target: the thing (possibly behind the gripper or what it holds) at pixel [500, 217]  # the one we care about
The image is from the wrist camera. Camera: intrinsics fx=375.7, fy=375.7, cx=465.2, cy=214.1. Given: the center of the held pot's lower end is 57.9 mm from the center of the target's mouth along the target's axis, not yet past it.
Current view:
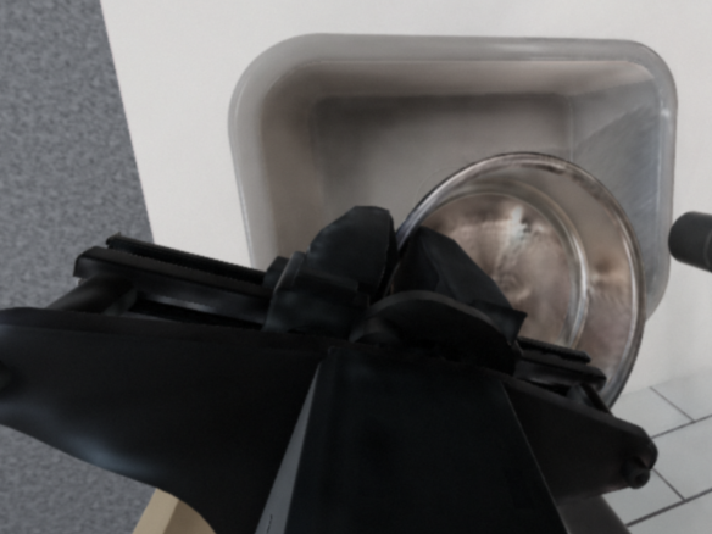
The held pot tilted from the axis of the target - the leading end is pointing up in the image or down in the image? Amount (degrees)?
down, 9 degrees
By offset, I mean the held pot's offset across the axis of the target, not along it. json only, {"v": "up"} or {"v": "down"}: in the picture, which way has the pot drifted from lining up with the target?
{"v": "down"}
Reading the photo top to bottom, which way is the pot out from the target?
Toward the bottom
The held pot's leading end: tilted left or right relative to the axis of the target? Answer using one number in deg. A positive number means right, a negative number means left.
-5
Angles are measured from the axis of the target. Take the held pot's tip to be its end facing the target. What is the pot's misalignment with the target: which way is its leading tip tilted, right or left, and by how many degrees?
Left, 5 degrees
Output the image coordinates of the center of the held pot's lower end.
(488, 292)
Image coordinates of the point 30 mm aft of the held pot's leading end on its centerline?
(532, 311)
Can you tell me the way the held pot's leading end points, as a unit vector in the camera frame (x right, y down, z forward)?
[-0.40, -0.01, 0.92]
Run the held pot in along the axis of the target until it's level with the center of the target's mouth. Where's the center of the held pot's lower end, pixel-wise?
(447, 252)
